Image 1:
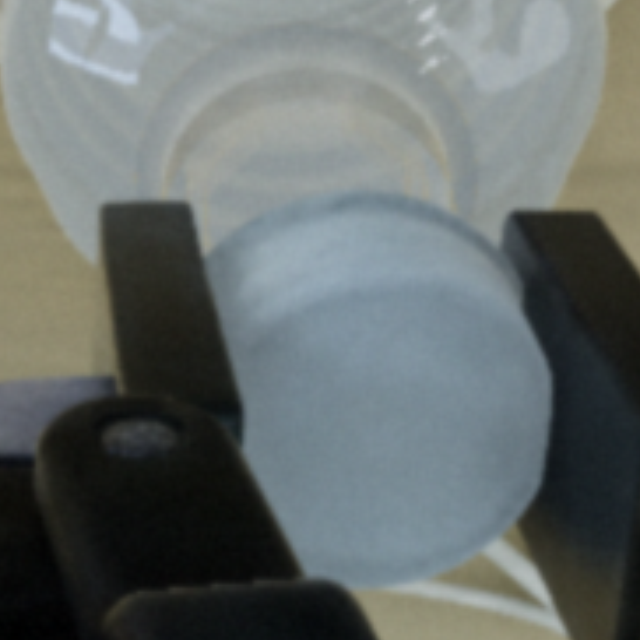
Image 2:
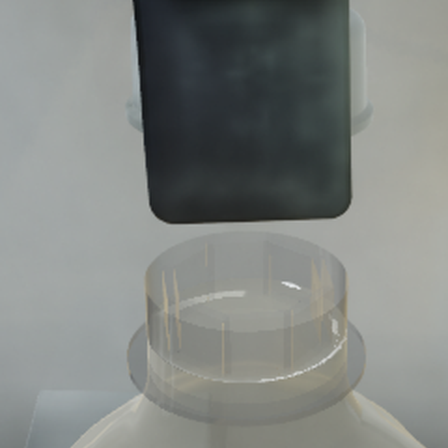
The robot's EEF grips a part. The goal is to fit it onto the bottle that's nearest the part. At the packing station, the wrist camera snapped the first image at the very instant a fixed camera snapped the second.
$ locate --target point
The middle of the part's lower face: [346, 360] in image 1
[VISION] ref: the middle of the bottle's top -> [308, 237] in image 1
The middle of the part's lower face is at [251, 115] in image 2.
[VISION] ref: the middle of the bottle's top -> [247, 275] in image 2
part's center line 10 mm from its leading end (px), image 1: [370, 425]
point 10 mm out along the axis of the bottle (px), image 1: [311, 289]
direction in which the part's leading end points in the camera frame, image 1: [0.00, -0.38, 0.93]
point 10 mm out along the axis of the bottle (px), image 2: [247, 204]
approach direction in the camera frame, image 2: [-0.08, 0.84, 0.53]
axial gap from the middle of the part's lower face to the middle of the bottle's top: 21 mm
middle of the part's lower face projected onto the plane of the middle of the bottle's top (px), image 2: [252, 266]
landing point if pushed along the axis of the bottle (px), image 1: [335, 246]
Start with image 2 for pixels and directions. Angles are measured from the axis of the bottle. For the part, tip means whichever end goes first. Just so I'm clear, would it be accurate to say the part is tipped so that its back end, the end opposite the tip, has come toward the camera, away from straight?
No
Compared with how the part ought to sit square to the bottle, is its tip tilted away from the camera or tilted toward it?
Toward it
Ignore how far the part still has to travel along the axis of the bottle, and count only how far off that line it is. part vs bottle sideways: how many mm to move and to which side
1 mm, left
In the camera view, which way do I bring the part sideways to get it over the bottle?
To the left
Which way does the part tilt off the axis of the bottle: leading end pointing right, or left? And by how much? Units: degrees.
right, 1°
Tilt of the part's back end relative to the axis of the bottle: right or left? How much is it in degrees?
left, 1°
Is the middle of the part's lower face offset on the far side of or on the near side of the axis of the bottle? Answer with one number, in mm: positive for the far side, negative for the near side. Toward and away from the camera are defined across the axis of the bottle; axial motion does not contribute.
2
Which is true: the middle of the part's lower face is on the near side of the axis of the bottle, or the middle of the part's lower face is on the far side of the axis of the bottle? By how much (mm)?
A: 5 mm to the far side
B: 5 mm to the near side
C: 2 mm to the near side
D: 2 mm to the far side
D
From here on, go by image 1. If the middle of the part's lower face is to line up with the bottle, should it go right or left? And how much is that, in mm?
left, 2 mm
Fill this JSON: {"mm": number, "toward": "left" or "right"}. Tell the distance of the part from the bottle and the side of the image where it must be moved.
{"mm": 2, "toward": "left"}
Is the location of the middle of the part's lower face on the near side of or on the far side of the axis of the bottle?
far side
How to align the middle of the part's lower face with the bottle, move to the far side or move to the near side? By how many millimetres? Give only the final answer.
near side, 1 mm
